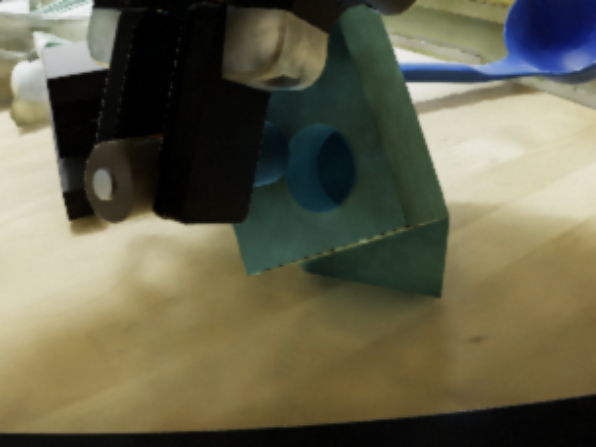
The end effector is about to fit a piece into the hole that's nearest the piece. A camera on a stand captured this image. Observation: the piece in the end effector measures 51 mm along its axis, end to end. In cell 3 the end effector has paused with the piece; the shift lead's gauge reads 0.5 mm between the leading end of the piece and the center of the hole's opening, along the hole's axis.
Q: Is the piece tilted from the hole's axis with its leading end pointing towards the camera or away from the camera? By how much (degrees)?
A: towards, 1 degree

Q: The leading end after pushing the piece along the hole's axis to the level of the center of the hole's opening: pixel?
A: (269, 151)

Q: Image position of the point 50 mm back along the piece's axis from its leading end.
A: (99, 173)

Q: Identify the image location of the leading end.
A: (268, 151)

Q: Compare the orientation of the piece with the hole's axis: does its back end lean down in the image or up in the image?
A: down

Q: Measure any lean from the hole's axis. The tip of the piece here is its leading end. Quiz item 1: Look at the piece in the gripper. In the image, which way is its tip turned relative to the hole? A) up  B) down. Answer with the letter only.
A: A

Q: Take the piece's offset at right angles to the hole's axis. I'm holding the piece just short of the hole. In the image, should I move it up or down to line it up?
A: down

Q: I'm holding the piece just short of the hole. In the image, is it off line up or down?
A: up

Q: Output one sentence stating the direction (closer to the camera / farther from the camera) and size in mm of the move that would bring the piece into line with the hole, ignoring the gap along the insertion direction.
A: Move it 12.8 mm closer to the camera.

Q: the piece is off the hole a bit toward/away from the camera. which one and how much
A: away, 12.8 mm

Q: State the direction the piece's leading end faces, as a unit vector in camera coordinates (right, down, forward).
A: [0.63, -0.20, 0.75]

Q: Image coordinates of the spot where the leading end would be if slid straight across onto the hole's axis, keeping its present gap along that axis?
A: (316, 168)

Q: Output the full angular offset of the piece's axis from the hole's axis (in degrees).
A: 4 degrees
